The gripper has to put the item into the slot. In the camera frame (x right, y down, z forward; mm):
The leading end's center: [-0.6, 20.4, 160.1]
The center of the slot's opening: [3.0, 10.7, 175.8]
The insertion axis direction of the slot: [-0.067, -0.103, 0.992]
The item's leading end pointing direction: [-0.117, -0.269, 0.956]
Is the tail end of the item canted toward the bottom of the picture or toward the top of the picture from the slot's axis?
Down
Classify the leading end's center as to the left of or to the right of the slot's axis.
Left
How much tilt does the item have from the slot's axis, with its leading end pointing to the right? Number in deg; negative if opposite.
-3
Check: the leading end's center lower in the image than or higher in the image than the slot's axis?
Lower
